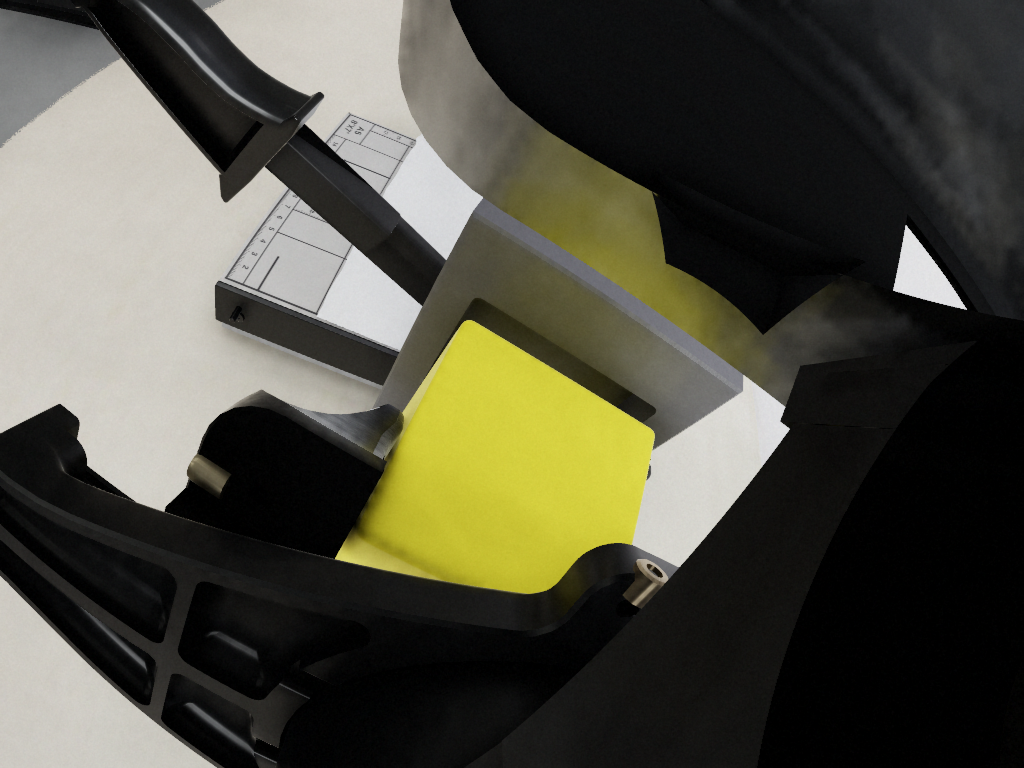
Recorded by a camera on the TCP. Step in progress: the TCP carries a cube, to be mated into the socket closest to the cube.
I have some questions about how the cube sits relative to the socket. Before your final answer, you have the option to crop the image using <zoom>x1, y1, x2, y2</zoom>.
<zoom>360, 130, 870, 640</zoom>
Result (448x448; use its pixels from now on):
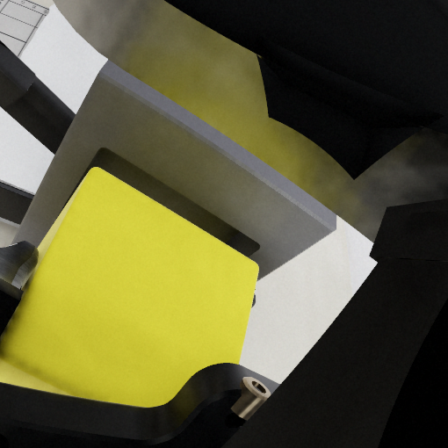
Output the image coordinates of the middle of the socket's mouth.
(142, 242)
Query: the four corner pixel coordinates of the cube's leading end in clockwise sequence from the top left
(95, 161), (262, 263), (167, 317), (38, 246)
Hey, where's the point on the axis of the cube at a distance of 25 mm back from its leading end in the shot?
(114, 316)
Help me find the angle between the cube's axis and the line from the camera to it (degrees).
58
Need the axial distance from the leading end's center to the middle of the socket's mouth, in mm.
8.2
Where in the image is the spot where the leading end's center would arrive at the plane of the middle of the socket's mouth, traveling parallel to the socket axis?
(145, 237)
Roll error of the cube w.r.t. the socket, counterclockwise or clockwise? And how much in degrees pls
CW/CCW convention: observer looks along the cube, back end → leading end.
1 deg clockwise
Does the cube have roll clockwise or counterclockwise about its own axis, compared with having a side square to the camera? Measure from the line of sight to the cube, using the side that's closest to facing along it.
clockwise
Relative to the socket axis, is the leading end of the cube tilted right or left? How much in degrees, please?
1 deg left
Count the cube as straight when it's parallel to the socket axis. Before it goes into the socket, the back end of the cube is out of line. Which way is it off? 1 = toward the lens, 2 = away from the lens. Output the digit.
2
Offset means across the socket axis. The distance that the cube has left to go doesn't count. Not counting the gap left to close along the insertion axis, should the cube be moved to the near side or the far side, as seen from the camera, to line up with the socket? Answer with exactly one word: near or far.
far
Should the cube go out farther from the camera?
Yes
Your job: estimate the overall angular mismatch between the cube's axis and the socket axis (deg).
3
